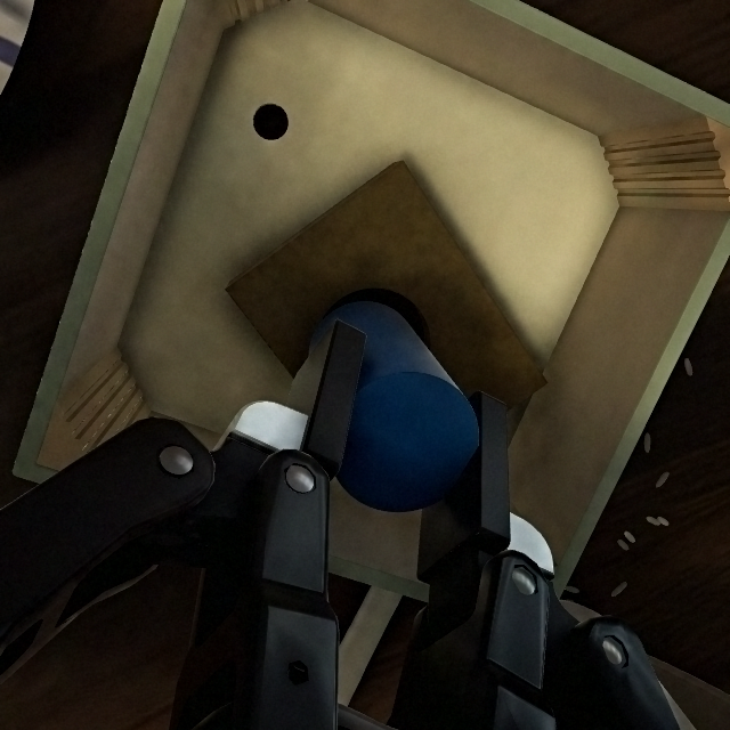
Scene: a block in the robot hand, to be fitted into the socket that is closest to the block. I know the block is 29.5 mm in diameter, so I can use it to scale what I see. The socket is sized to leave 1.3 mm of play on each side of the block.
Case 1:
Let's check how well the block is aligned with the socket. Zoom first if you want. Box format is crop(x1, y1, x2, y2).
crop(210, 200, 480, 470)
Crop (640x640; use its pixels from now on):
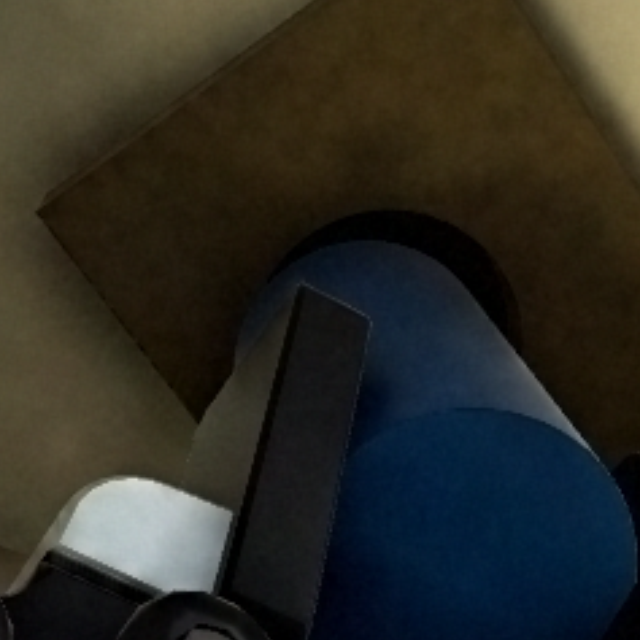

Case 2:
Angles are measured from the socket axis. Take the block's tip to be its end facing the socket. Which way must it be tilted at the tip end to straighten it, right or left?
right

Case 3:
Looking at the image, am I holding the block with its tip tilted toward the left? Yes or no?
Yes

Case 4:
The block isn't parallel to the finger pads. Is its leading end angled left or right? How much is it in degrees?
left, 1°

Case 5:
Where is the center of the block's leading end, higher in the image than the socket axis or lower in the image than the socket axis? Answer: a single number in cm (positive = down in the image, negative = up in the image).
0.1

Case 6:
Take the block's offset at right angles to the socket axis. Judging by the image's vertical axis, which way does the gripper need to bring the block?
Up

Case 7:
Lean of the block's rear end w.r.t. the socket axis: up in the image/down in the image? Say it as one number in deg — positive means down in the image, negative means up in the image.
4

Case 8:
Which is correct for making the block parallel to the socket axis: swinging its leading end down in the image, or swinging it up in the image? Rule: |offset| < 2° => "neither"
down

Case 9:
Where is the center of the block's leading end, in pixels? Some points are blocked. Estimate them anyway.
[362, 365]

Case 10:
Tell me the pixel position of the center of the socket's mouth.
[387, 346]

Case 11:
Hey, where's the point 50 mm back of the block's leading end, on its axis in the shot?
[441, 535]

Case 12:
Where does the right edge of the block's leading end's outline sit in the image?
[488, 361]

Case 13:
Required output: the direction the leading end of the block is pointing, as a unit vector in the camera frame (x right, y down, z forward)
[-0.14, -0.31, 0.94]

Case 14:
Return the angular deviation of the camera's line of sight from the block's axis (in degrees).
19°

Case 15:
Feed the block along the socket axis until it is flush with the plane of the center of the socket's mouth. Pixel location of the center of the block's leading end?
[359, 358]
